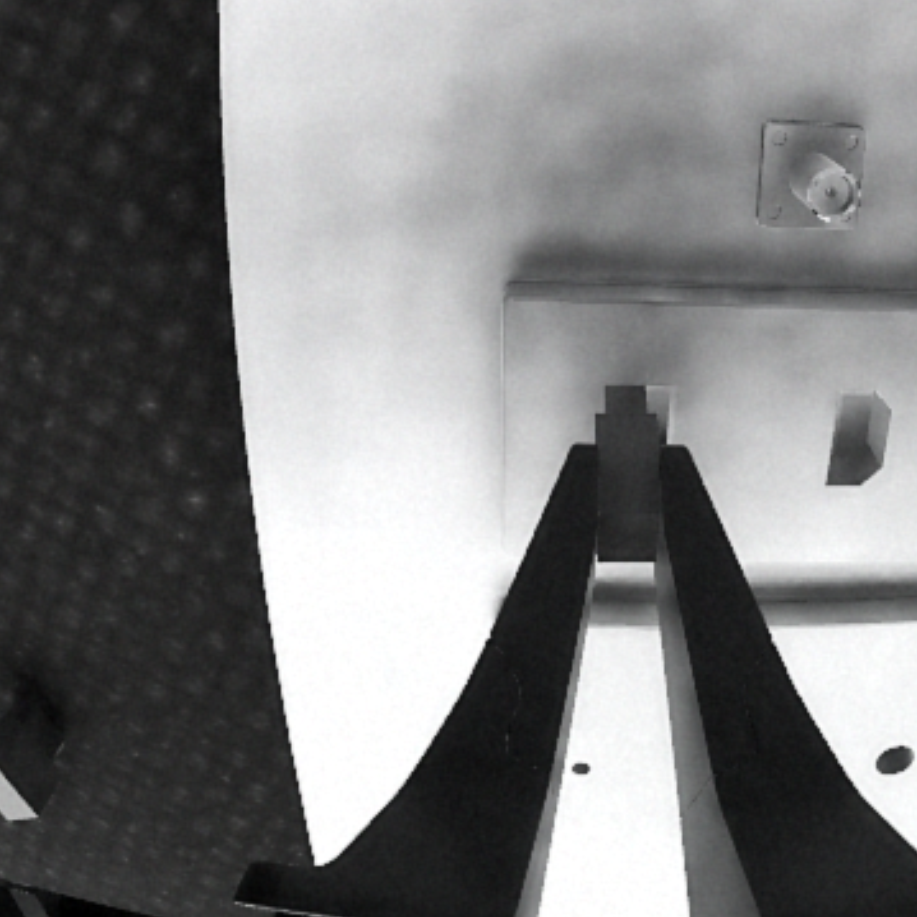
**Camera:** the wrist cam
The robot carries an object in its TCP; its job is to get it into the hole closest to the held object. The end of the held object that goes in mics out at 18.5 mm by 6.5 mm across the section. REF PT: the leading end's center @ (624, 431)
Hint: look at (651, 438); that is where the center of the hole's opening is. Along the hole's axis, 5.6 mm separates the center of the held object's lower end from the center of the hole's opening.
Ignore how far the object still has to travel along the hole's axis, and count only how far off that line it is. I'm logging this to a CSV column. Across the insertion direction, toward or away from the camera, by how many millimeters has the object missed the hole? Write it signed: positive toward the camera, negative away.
5

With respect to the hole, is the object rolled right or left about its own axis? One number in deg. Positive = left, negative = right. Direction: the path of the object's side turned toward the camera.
2.8

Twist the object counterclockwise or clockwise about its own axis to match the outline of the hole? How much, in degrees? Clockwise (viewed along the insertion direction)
Clockwise, 2.8°

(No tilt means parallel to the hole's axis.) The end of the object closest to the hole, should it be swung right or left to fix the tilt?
It should be swung left.

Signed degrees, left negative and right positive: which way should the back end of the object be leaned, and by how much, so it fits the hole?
+1.9°

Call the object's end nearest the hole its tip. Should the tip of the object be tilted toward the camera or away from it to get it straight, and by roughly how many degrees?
Away from the camera, 11.6°

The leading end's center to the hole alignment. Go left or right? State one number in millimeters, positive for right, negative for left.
4

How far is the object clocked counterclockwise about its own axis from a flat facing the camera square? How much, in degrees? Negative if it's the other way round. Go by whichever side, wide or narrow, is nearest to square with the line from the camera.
-1.8

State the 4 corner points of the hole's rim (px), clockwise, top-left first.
(632, 385), (677, 386), (669, 488), (626, 487)

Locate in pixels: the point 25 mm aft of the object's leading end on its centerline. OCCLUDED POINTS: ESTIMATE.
(627, 535)

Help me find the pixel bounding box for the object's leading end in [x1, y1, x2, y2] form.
[604, 384, 645, 474]

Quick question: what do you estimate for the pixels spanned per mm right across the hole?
5.8

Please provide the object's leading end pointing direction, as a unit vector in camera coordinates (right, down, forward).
[0.03, -0.48, 0.88]

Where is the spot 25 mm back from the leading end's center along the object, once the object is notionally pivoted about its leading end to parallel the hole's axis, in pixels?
(630, 506)

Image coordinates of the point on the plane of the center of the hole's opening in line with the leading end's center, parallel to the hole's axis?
(623, 417)
